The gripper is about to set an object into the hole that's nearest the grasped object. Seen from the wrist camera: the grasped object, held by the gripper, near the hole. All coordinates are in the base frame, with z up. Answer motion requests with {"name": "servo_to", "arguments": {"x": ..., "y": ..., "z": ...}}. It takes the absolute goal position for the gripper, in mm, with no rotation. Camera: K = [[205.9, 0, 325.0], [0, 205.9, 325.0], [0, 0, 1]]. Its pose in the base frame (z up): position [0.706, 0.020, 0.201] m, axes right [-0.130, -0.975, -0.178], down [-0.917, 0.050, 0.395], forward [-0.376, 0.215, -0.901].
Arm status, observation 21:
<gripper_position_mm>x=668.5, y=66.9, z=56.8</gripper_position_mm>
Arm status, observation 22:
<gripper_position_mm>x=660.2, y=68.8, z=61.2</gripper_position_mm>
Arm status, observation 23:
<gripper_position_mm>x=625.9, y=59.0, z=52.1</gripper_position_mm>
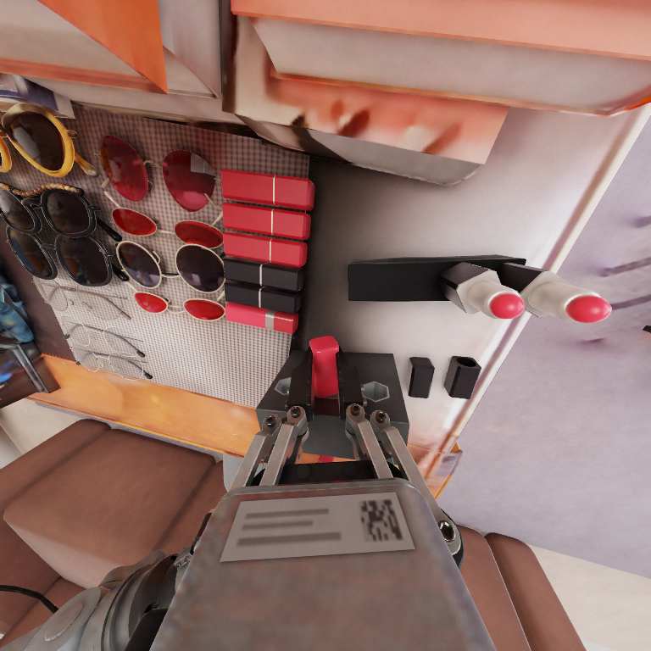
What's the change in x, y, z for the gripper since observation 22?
x=-34.3, y=-9.8, z=-9.1
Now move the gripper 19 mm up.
{"name": "servo_to", "arguments": {"x": 625.9, "y": 59.0, "z": 71.1}}
